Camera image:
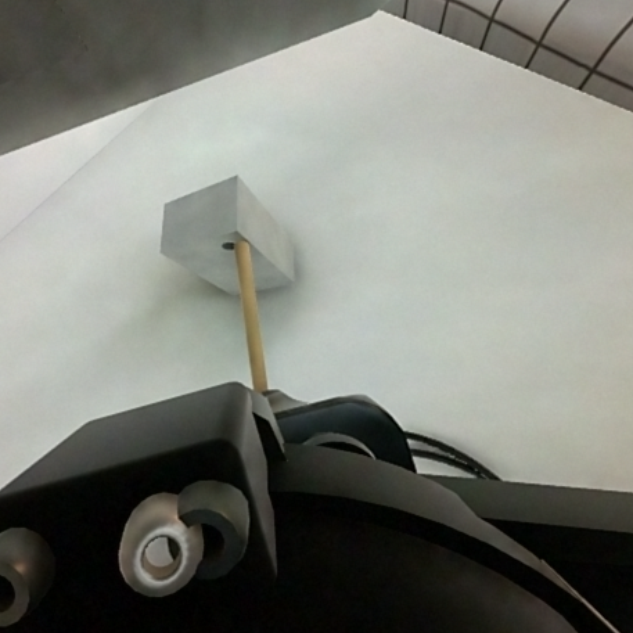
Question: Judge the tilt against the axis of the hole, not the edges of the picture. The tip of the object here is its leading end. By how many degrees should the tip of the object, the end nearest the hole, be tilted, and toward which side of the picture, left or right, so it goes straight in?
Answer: 7° to the right
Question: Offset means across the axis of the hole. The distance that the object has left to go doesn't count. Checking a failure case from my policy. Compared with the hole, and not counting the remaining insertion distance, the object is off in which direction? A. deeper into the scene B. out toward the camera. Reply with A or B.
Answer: B
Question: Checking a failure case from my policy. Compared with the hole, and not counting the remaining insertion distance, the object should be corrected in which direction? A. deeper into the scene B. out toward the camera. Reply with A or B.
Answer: A
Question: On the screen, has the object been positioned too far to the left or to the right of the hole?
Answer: It has been positioned too far to the right.
